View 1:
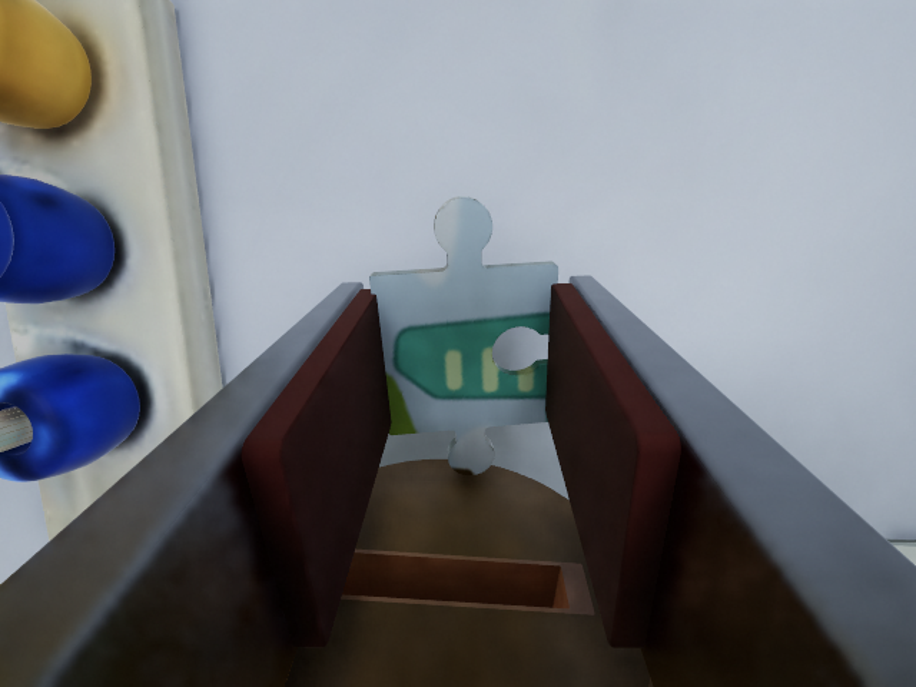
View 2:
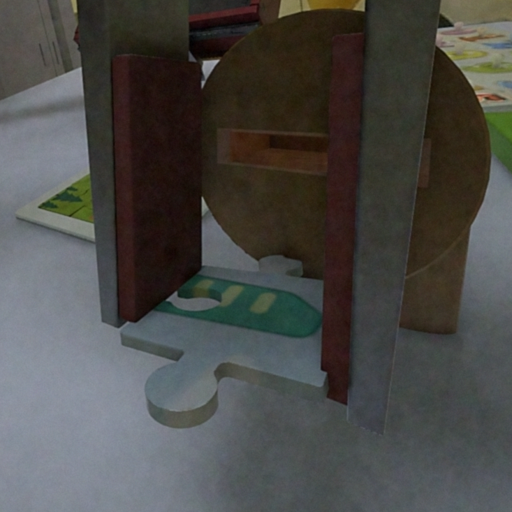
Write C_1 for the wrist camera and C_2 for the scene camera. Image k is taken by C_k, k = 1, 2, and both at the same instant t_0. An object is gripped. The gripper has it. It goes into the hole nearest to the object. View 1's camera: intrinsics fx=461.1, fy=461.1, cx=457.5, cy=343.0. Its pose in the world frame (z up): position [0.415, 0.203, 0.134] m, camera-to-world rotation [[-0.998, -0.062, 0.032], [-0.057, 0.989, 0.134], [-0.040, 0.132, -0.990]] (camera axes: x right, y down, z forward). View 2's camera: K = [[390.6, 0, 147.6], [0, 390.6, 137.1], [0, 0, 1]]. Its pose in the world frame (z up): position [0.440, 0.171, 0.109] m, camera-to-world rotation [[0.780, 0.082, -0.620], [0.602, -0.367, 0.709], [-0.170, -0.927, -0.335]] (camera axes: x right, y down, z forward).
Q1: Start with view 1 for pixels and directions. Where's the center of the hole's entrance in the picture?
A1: (445, 578)
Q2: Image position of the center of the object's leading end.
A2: (471, 472)
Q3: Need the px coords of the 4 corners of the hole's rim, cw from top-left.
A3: (333, 551), (560, 565), (569, 609), (318, 593)
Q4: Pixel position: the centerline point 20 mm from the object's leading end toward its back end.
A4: (468, 377)
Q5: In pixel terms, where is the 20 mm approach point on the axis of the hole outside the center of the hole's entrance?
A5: (451, 460)
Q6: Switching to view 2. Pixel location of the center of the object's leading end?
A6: (285, 260)
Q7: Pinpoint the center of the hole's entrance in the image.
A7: (306, 153)
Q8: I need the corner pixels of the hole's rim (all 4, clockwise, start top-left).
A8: (229, 131), (407, 141), (405, 181), (229, 161)
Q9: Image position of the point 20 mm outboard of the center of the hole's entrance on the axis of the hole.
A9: (266, 171)
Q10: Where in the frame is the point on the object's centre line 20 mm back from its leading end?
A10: (253, 300)
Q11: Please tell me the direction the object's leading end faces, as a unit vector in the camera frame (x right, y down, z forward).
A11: [0.56, -0.08, 0.82]
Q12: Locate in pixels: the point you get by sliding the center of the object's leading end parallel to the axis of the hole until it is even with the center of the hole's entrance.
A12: (286, 259)
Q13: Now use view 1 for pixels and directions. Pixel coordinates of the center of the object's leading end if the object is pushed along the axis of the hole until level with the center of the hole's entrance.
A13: (471, 473)
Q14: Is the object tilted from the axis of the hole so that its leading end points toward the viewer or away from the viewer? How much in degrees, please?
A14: 2° away
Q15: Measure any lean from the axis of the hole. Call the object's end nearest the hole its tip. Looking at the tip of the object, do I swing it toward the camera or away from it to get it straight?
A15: Toward
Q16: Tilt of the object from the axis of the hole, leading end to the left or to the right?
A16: right
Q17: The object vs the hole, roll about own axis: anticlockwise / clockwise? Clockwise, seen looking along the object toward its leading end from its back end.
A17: anticlockwise
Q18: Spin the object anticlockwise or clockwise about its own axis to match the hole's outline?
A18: clockwise
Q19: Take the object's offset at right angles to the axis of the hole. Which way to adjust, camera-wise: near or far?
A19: Near.
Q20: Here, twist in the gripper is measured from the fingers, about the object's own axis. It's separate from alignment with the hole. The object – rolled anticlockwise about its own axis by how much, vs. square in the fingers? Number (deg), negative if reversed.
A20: 7
